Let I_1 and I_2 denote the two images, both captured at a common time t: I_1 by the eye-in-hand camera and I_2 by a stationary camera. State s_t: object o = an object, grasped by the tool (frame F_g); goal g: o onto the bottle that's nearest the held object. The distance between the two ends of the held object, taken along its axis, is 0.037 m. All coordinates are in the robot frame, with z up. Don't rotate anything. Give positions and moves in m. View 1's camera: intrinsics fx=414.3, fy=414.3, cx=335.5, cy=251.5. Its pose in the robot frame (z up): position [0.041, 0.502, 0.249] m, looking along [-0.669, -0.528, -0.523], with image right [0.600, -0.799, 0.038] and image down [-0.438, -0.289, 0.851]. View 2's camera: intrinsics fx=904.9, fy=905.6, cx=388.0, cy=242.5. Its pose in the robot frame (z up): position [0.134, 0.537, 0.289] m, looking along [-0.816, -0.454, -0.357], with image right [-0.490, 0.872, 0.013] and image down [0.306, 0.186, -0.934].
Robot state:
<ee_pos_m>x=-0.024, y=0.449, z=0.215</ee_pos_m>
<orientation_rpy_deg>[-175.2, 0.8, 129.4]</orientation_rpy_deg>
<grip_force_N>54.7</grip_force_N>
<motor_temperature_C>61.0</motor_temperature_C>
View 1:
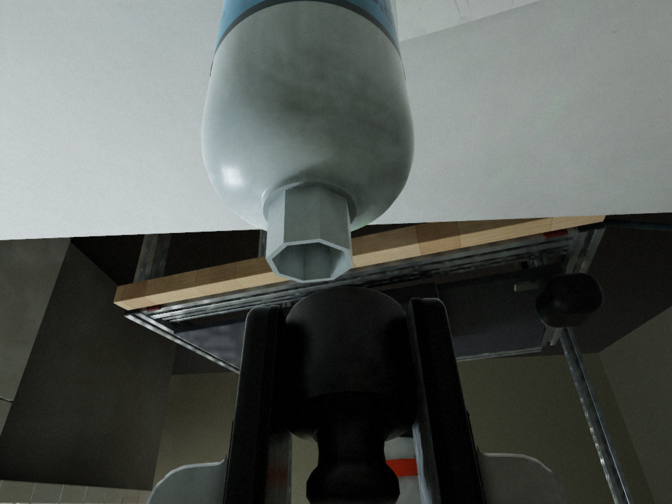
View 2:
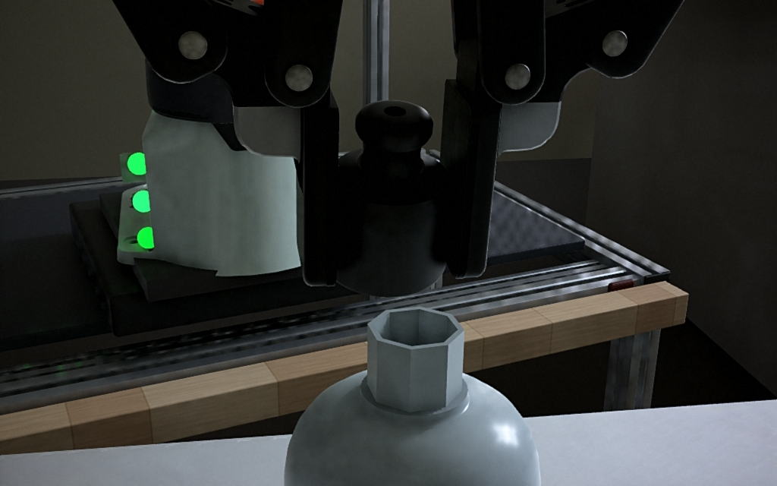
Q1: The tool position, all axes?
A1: x=-0.024, y=0.449, z=0.215
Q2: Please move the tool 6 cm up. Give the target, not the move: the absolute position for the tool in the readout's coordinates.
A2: x=-0.024, y=0.449, z=0.275
